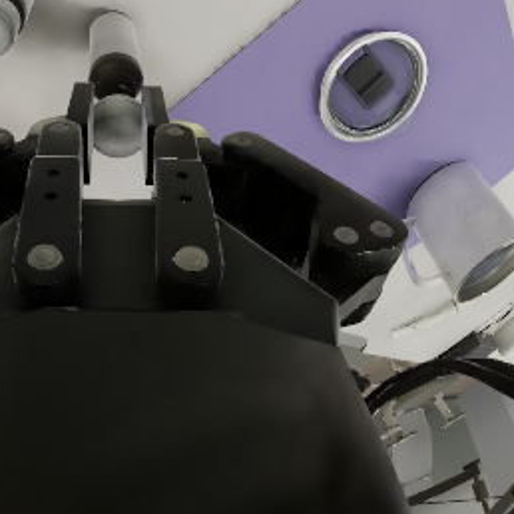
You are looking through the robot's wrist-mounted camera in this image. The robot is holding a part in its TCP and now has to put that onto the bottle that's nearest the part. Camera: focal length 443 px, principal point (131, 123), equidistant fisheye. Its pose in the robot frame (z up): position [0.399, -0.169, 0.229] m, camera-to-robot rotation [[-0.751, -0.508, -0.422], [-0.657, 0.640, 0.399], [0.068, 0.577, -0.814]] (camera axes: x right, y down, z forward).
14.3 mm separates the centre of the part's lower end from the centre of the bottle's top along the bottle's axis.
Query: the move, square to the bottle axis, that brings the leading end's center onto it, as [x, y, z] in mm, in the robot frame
[1.3, -1.4, 0.0]

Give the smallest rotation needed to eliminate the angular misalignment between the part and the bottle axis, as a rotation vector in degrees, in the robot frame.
[4, -1, 0]

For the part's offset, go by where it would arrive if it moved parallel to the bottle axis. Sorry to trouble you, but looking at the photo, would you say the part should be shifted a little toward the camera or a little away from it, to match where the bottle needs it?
toward

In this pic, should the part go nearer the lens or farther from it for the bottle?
Nearer

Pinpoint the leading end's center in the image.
(118, 116)

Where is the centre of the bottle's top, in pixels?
(116, 93)

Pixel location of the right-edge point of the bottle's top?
(136, 91)

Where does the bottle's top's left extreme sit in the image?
(97, 94)

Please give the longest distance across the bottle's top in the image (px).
38 px

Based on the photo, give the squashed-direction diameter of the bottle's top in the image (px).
33 px

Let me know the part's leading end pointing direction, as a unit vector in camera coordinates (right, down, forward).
[-0.01, -0.61, 0.79]

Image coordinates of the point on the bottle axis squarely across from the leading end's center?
(118, 112)

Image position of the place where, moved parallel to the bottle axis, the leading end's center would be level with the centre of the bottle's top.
(117, 97)
